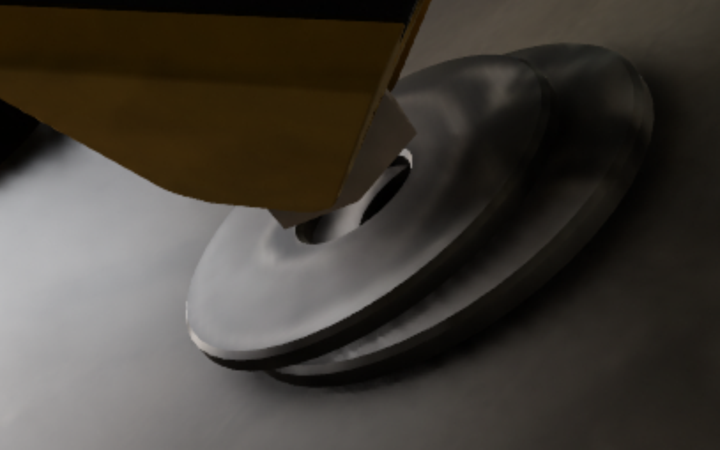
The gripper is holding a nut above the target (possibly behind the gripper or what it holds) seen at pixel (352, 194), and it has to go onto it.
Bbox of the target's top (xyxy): [181, 50, 547, 356]
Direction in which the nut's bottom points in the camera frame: [0.64, 0.72, 0.26]
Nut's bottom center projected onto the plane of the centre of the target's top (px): (373, 203)
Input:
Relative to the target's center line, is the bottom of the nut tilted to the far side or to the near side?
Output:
Far side
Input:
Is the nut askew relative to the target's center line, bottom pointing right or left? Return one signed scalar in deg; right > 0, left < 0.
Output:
0.8
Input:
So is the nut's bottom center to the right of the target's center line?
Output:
Yes
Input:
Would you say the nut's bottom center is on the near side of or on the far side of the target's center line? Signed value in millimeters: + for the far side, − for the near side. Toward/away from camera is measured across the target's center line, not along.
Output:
-4.7
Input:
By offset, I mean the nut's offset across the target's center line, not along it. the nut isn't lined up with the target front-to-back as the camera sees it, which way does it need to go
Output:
back, away from the camera
